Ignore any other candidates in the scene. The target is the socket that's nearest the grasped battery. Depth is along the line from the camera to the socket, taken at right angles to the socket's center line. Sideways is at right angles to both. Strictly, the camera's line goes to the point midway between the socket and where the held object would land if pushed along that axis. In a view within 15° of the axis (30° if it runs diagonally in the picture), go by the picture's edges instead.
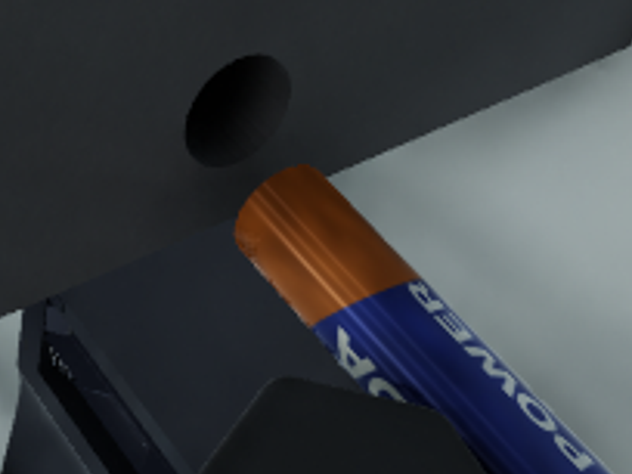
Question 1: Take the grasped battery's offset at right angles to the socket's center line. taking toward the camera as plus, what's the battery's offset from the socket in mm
-5.6 mm

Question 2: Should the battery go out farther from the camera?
No

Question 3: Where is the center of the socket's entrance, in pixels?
(239, 113)

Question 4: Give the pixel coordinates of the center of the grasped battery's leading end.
(271, 201)

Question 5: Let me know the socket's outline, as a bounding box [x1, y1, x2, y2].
[184, 54, 291, 167]

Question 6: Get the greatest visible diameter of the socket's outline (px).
130

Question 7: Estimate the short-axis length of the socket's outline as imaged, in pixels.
84

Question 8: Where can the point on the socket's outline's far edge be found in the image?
(265, 143)

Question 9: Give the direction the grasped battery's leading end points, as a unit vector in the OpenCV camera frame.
[-0.61, -0.71, 0.35]

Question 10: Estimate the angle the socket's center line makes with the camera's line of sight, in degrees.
51

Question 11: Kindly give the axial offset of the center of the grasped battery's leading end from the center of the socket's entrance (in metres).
0.0051

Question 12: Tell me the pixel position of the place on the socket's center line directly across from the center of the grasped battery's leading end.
(272, 147)
